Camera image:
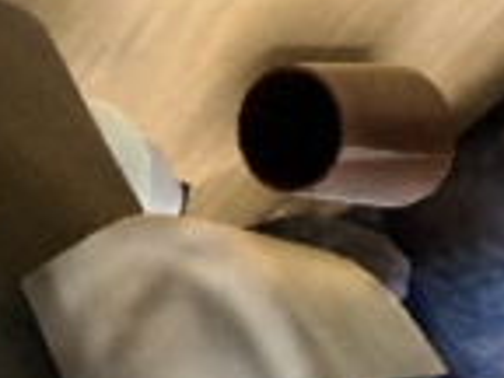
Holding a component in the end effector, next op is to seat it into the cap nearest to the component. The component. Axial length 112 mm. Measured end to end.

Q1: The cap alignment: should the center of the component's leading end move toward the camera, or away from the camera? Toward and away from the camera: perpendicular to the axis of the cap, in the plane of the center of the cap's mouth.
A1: Toward
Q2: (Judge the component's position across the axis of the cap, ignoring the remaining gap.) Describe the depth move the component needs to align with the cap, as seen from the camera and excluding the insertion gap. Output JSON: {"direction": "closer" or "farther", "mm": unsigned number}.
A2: {"direction": "closer", "mm": 7.0}
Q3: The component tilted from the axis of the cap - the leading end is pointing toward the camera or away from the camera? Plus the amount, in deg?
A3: Away, 11 degrees
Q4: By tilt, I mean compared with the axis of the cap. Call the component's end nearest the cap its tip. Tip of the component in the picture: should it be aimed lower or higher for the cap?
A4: higher
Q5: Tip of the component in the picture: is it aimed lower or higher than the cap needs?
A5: lower
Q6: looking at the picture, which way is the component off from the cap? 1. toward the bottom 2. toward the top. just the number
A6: 1
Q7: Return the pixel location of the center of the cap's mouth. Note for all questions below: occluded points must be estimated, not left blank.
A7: (287, 128)
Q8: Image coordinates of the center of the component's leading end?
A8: (186, 201)
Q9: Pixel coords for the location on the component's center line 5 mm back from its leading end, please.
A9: (164, 195)
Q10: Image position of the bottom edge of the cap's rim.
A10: (288, 189)
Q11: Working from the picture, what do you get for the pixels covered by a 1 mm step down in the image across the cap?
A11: 8.5
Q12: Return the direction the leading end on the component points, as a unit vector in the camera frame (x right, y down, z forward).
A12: [0.58, 0.25, 0.77]
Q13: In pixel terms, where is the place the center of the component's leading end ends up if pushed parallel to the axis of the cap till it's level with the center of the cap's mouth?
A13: (240, 199)
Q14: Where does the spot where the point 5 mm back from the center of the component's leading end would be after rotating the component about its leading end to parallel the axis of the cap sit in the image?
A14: (156, 201)
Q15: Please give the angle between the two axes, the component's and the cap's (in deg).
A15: 14 degrees
